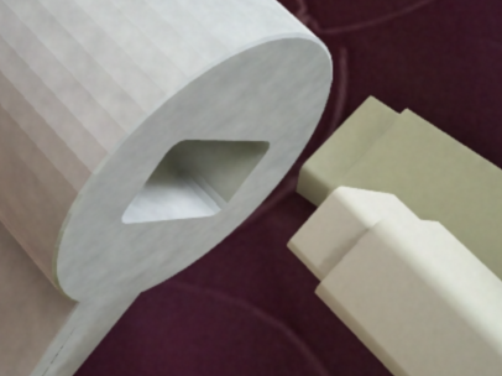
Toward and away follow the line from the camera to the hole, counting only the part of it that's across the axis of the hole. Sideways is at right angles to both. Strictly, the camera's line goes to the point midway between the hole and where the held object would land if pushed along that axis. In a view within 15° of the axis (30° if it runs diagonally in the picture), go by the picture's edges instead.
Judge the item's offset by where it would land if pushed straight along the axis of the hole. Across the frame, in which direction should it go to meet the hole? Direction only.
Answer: left
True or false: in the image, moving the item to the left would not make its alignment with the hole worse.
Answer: True
